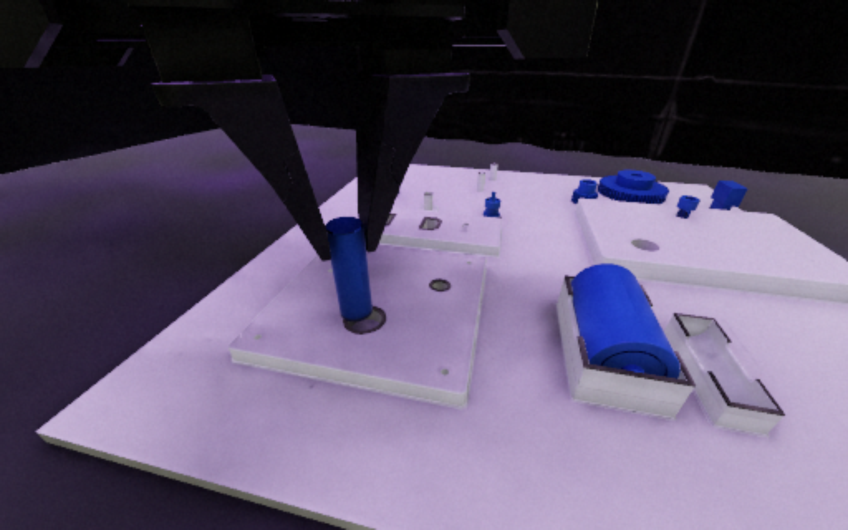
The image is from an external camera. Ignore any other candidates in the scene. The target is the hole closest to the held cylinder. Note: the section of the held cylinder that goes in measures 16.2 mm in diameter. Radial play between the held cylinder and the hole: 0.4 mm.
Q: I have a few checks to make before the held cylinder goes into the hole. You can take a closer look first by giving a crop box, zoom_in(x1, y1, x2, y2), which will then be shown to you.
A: zoom_in(260, 210, 430, 380)
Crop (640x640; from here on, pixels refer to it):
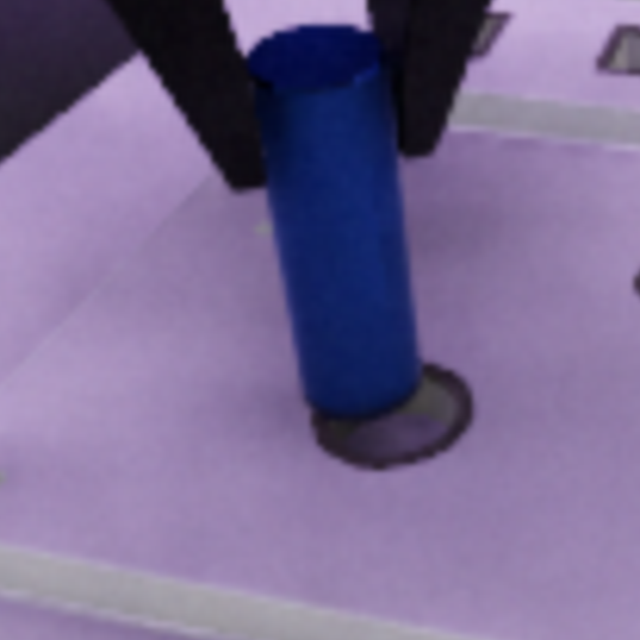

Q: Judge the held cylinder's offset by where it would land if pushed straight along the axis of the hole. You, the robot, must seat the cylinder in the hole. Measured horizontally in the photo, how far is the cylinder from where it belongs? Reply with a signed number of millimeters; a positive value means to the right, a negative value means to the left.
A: -3.5 mm

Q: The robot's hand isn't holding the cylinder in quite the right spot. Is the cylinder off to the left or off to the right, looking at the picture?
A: It's off to the left.

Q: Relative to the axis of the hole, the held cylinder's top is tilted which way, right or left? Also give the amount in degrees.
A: left, 1 degree

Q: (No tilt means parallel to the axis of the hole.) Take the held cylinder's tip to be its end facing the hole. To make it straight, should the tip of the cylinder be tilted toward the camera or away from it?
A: The tip should be tilted 3° toward the camera.

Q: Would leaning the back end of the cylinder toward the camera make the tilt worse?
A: Yes

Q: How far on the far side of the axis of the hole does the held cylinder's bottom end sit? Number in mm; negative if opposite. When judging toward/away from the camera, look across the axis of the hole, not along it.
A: 3.1

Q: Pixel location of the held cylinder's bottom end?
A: (362, 383)

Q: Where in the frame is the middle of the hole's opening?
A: (393, 411)

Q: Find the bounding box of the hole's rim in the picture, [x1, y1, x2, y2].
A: [328, 370, 456, 455]

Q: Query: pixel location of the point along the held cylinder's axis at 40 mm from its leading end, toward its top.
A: (324, 128)

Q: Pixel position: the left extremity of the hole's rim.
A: (328, 421)

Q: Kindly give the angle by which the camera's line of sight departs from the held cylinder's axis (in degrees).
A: 48 degrees

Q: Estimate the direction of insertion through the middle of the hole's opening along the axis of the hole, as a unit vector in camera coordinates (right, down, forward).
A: [0.00, 0.85, 0.53]

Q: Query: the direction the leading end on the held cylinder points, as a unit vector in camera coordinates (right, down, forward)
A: [0.00, 0.82, 0.57]

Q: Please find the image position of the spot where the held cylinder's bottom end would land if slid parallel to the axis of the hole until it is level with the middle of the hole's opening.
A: (365, 400)
